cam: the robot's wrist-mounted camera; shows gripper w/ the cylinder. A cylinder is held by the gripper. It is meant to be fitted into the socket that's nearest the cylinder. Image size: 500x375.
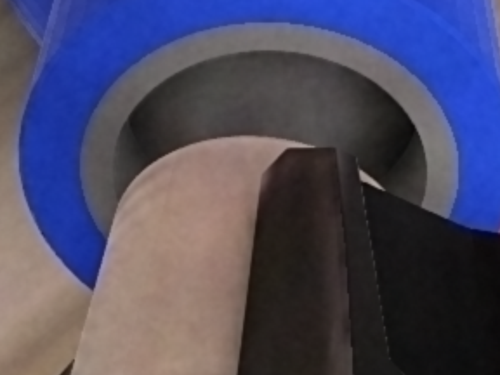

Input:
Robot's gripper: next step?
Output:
Tilt the cylinder's rear end 5° right and 4° toward the camera, pivoting on its leading end. Shift the cylinder 1.8 mm toward the camera. Then slide it straight in.
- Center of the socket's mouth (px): (270, 178)
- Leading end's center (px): (263, 243)
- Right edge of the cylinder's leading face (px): (413, 258)
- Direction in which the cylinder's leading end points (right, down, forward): [0.07, -0.63, 0.78]
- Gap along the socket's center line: 7.4 mm
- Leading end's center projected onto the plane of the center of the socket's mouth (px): (265, 192)
